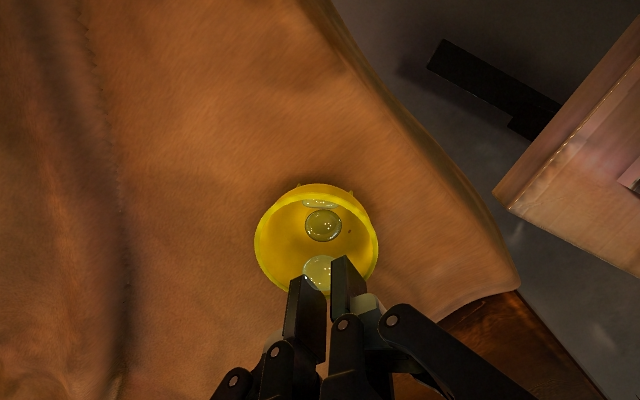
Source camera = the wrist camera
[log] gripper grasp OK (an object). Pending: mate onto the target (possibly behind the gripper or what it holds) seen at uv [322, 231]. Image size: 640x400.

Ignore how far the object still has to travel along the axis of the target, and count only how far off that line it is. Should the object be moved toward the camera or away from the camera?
toward the camera

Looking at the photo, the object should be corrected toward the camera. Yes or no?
Yes

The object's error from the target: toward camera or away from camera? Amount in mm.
Away from camera, 9.0 mm.

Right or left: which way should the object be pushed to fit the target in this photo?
It should be pushed to the left.
